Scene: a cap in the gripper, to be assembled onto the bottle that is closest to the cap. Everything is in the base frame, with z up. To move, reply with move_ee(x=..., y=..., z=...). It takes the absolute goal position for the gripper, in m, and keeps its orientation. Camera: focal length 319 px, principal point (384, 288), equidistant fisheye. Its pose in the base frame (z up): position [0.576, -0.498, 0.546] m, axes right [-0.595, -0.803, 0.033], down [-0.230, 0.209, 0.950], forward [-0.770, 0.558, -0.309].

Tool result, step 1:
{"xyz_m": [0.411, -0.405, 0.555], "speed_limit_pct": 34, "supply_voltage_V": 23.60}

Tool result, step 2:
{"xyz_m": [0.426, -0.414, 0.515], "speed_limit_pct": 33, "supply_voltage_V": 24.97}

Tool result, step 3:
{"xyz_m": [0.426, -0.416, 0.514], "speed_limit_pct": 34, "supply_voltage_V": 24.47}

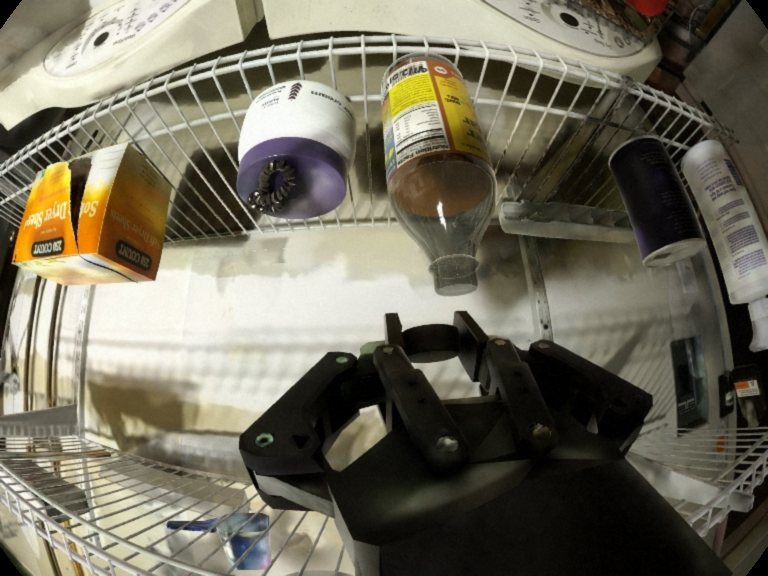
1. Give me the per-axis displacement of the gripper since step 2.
[0.000, -0.002, -0.001]

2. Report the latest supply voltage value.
24.47 V
